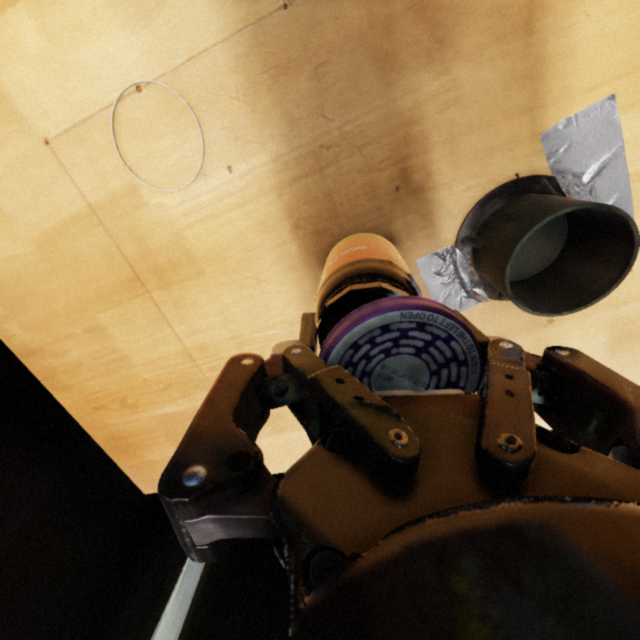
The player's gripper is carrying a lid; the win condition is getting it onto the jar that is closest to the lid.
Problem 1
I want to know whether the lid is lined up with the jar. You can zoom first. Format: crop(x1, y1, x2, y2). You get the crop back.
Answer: crop(250, 170, 510, 430)
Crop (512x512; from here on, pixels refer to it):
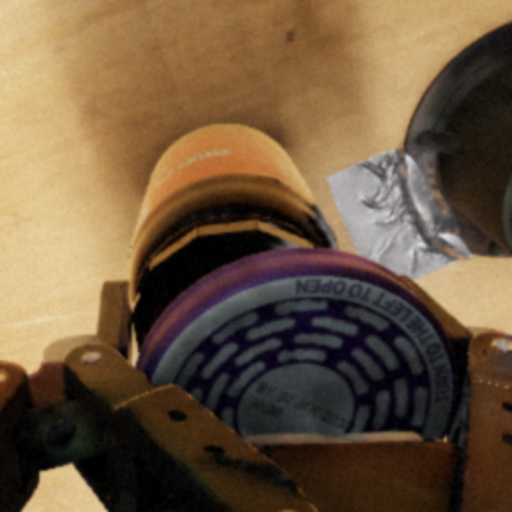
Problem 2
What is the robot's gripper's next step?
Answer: Tilt the lid's back end 7 deg to the left, pivoting on its leading end. Move the lid 9.1 mm to the left and 5.0 mm away from the viewer. Then push it straight on.
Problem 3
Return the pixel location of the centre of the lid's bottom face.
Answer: (286, 392)
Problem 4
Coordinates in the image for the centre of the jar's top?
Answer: (237, 328)
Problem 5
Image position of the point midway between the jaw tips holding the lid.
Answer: (245, 297)
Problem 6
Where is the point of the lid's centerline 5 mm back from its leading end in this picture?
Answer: (291, 405)
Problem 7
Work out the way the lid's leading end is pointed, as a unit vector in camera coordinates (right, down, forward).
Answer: [-0.01, -0.41, 0.91]
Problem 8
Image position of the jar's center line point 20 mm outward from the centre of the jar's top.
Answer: (242, 368)
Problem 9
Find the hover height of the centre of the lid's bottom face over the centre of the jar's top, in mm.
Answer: 38.8 mm
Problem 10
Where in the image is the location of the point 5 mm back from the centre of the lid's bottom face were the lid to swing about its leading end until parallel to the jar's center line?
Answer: (289, 406)
